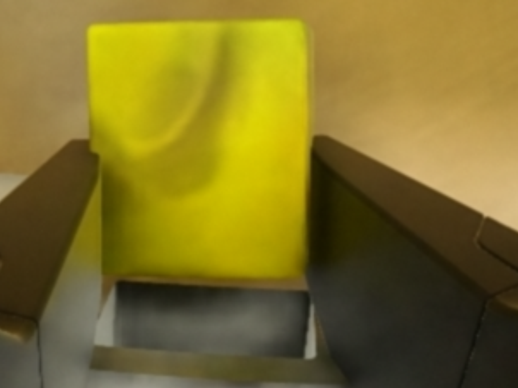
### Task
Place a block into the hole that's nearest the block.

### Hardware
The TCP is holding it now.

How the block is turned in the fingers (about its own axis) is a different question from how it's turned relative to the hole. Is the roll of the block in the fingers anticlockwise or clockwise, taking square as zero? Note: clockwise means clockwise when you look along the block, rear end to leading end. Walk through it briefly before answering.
Across its leading end, its midline runs from (106, 261) to (310, 268)
Square in the fingers, that would run from (103, 268) to (307, 260)
So it's rolled about 16° clockwise
Answer: Clockwise
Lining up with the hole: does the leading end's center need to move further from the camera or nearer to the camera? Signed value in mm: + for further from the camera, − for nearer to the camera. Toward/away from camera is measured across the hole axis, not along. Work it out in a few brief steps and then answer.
Leading end at (206, 265), hole at (208, 317)
Gap along the axis ≈ 5.7 mm
Pushed straight in, it lands at (204, 302)
Its miss has a component of 14.2 px further from the camera
Scale that way ≈ 3.54 px/mm
Offset = 14.2 / 3.54 = 4.0 mm
Answer: -4.0
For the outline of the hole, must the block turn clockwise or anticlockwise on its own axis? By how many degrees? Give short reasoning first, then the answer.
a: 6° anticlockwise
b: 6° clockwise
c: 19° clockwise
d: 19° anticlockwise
Across its leading end, its midline runs from (106, 261) to (310, 268)
Matched to the hole, that would run from (104, 264) to (310, 265)
So it's rolled about 6° clockwise
Answer: a
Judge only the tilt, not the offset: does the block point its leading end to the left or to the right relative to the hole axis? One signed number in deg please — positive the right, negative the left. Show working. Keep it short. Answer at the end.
Leading end at (206, 265)
30 mm back along its center line: (205, 40)
If it were straight, that would be at (216, 44)
The difference has a component of 12.1 px to the left
At about 7.82 px/mm, that's 12.1 / 7.82 = 1.5 mm
Its rear end leans asin(1.5 / 30) = 3° that way, so its leading end points to the right
Answer: 3
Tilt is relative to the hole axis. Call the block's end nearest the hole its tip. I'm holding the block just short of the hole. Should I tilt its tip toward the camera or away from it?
Away from the camera.
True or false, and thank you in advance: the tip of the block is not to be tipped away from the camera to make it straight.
False
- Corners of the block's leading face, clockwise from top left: (88, 277), (122, 247), (312, 252), (308, 286)
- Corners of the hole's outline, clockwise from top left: (112, 279), (311, 290), (320, 359), (88, 344)
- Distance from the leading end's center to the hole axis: 4.0 mm
